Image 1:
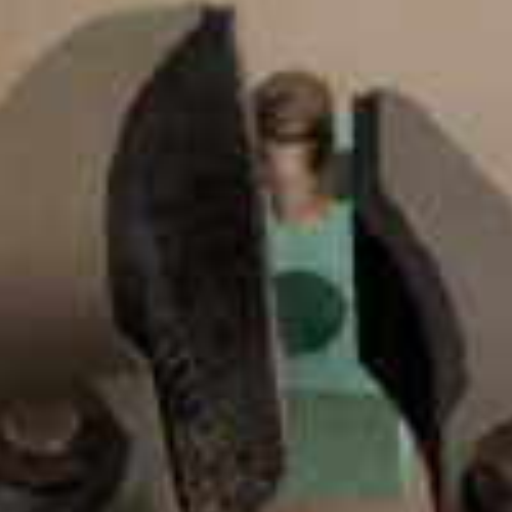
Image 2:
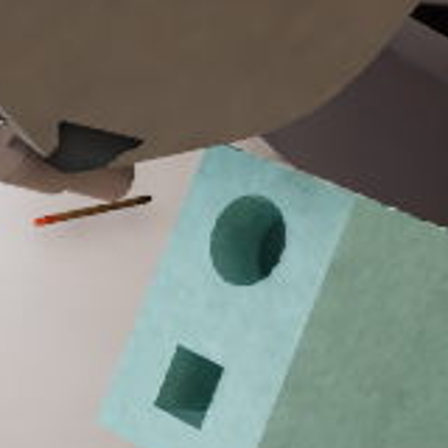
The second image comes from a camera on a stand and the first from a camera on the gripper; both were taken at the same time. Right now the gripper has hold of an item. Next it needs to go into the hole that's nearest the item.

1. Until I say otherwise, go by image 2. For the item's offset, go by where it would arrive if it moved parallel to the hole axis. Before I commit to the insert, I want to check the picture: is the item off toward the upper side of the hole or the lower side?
It's off toward the upper side in the picture.

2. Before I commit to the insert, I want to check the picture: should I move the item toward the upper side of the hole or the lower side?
Move it toward the lower side in the picture.

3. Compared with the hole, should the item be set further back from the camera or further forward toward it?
Further forward

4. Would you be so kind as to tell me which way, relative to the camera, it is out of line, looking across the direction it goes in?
Away from the camera

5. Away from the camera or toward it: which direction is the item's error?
Away from the camera.
